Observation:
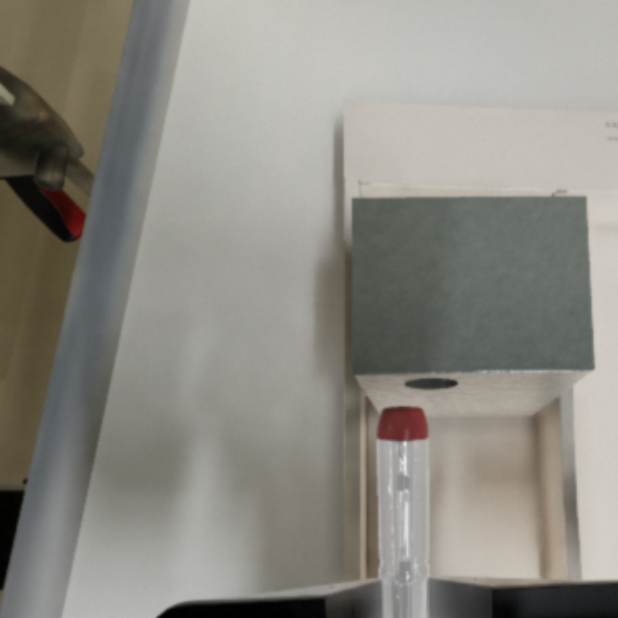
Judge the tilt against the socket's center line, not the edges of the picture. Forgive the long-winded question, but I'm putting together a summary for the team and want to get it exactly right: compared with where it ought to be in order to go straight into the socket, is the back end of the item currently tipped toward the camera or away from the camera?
Away
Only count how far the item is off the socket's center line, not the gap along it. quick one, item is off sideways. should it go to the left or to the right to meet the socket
to the right
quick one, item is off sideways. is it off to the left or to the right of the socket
to the left
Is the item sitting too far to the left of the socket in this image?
Yes
